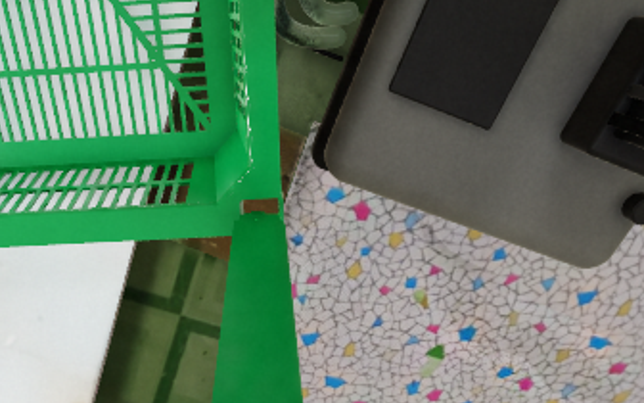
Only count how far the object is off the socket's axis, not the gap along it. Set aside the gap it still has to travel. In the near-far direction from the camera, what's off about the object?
It's too far from the camera.
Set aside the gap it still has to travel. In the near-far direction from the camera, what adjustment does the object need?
Move it nearer the camera.
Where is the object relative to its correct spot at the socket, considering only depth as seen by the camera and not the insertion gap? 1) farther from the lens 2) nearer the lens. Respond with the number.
1
